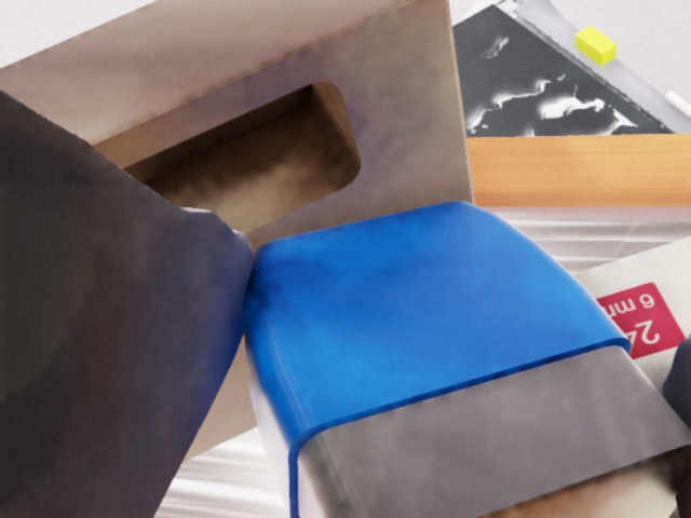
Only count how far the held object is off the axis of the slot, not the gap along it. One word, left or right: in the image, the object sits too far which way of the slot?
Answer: right
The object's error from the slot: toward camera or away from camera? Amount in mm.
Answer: Away from camera, 17 mm.
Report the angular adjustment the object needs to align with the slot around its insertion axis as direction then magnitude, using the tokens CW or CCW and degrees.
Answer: CCW 17
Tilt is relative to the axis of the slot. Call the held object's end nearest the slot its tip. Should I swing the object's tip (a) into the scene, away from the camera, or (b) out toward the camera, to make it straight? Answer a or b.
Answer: b
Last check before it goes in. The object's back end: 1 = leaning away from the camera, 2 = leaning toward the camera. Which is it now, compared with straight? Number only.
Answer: 2
